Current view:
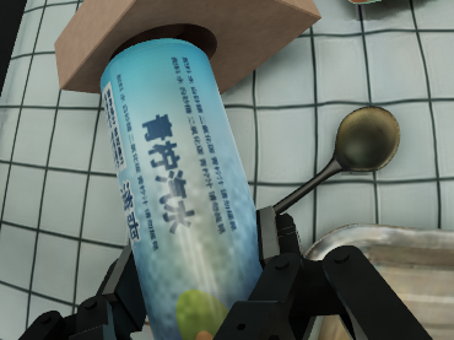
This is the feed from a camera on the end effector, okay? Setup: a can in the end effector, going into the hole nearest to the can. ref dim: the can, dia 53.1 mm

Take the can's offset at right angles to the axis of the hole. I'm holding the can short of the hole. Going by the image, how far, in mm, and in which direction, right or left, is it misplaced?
6 mm, left
